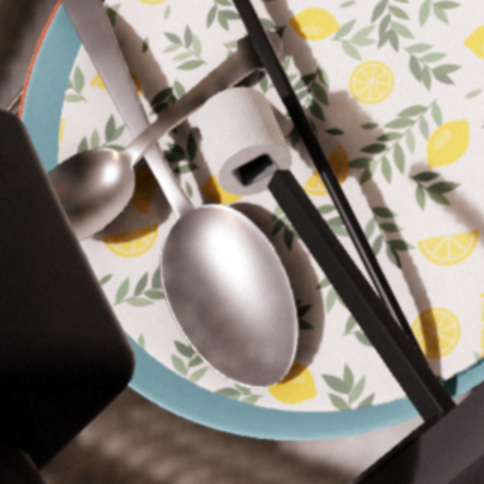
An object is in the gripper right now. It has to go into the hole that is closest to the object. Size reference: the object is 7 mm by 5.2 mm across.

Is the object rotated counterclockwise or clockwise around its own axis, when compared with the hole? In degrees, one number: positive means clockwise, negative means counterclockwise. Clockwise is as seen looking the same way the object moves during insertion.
-39
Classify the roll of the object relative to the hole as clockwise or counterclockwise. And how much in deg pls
counterclockwise, 39°
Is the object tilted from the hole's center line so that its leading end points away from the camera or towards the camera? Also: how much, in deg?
away, 1°
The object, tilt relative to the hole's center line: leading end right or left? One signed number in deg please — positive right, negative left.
-9
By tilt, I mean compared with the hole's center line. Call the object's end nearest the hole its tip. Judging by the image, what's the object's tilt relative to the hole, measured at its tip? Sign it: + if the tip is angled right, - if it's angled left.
-9°
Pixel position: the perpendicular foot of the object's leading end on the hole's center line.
[268, 203]
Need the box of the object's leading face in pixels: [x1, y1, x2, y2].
[265, 167, 290, 187]
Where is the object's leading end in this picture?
[277, 177]
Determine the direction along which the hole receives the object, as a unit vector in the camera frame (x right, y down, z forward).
[-0.31, -0.63, 0.71]
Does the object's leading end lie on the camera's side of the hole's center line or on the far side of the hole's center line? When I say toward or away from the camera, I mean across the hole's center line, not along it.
camera's side
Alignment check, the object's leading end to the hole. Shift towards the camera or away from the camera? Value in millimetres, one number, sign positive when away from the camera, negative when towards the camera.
10
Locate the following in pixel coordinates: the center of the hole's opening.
[255, 170]
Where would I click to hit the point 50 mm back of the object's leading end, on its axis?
[370, 313]
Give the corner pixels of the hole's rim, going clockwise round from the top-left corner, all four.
[231, 171], [266, 152], [278, 169], [245, 187]
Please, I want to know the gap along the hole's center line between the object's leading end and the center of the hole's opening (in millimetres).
13 mm
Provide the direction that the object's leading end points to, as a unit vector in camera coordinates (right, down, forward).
[-0.45, -0.55, 0.70]
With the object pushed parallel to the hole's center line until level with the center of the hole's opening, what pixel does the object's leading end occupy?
[263, 144]
